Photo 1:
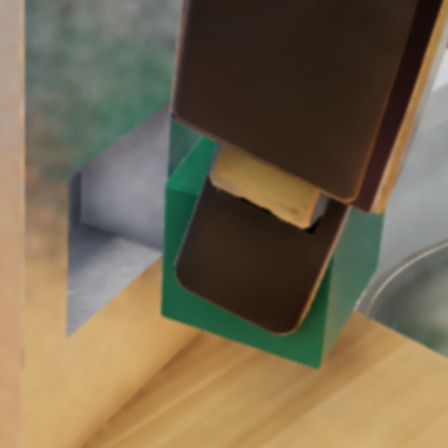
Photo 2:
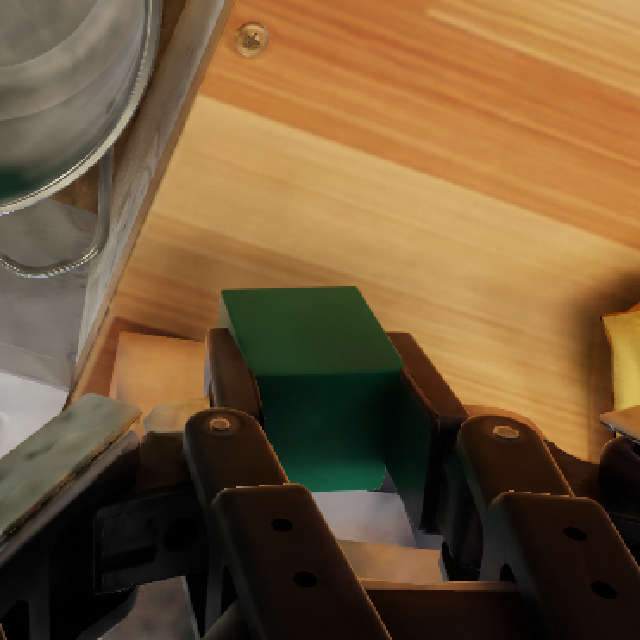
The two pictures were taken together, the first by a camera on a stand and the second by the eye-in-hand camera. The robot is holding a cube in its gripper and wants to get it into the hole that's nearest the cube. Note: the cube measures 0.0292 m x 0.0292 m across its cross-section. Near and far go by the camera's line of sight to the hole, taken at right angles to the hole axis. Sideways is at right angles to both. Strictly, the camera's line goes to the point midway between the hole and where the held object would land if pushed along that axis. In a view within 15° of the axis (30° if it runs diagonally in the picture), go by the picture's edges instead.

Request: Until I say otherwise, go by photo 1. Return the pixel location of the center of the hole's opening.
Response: (119, 217)

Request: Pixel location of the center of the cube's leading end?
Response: (197, 203)

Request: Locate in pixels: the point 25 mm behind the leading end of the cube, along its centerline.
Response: (334, 246)

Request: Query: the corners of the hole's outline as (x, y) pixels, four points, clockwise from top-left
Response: (68, 176), (171, 99), (163, 253), (66, 339)

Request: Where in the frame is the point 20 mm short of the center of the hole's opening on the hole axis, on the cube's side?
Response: (226, 256)

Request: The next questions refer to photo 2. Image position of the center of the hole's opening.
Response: (373, 484)

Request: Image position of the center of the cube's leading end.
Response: (289, 442)

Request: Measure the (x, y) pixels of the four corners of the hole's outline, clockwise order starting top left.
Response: (291, 424), (424, 440), (467, 553), (314, 536)

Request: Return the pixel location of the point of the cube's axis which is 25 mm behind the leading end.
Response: (306, 344)

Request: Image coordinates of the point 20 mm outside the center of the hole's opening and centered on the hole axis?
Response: (403, 413)

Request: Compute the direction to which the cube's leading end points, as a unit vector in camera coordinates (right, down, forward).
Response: [-0.04, 0.88, 0.48]

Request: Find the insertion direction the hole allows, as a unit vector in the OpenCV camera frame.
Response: [-0.15, 0.85, 0.51]

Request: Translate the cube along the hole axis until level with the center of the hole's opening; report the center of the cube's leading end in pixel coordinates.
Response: (284, 457)

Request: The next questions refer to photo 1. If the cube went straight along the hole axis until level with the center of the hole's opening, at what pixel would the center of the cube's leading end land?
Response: (175, 195)

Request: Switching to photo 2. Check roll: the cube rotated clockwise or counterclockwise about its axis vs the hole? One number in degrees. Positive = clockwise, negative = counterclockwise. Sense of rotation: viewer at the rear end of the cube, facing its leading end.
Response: -7

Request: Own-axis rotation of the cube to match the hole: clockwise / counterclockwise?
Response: clockwise

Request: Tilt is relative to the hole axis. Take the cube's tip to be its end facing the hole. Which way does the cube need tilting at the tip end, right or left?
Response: Left

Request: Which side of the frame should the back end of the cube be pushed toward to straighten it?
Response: Right

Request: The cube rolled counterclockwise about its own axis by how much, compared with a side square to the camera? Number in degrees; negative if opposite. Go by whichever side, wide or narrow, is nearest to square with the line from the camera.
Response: 21

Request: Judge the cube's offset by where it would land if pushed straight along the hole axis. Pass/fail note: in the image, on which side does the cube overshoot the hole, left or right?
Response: Left

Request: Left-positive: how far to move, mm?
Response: -18.6 mm
